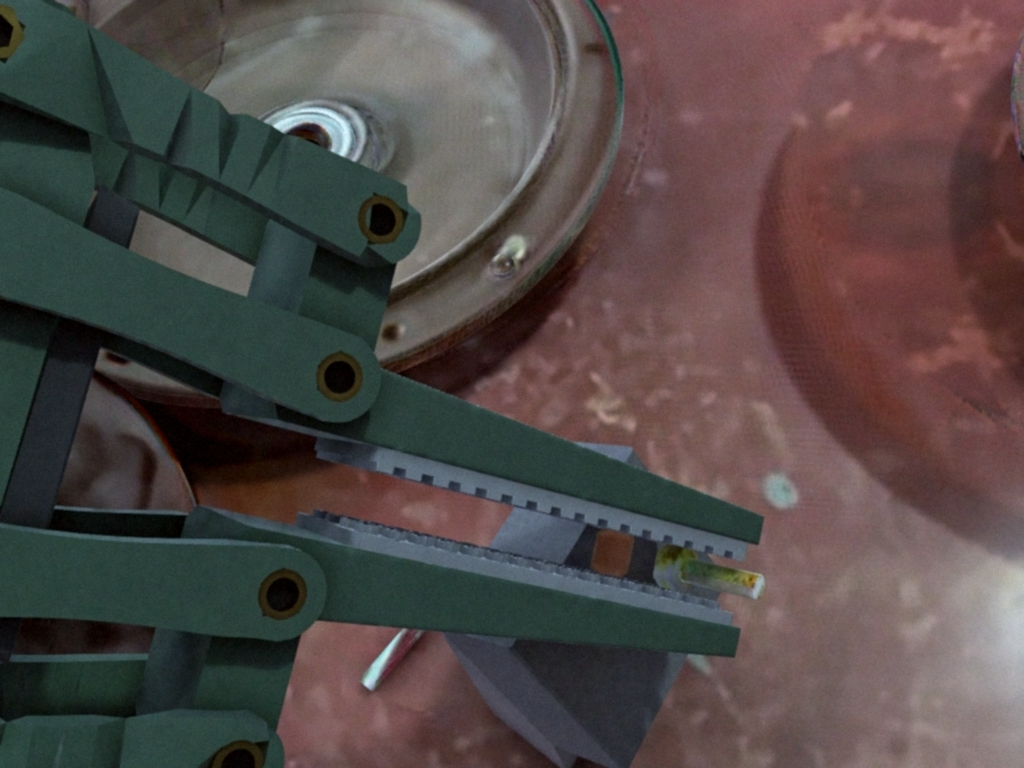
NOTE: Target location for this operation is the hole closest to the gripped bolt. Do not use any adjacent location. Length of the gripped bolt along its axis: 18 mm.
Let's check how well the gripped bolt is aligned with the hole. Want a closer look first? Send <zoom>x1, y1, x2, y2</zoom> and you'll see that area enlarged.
<zoom>530, 460, 780, 710</zoom>
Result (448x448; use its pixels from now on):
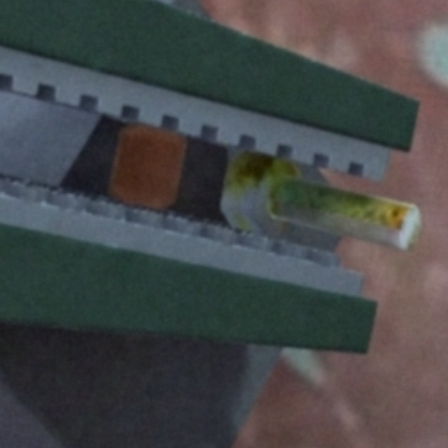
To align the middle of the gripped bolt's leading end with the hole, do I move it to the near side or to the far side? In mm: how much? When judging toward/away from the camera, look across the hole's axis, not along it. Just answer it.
0.6 mm to the near side
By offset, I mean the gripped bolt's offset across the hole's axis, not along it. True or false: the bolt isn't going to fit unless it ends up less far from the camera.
True
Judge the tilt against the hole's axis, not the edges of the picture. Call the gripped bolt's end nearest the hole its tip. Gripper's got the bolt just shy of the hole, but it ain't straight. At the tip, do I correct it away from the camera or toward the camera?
Away
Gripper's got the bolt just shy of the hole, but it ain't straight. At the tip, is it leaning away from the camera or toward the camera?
Toward
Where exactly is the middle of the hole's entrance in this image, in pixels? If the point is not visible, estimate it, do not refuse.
(148, 166)
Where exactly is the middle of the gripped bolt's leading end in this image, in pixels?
(243, 188)
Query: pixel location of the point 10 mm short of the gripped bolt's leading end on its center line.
(337, 205)
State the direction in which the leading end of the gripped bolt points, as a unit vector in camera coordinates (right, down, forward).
[-0.76, -0.06, 0.65]
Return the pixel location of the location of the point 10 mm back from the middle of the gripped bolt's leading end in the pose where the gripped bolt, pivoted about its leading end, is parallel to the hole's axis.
(330, 204)
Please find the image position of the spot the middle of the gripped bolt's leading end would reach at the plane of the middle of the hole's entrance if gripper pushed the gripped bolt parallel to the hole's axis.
(151, 170)
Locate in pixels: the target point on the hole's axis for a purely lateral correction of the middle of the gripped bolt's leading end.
(240, 183)
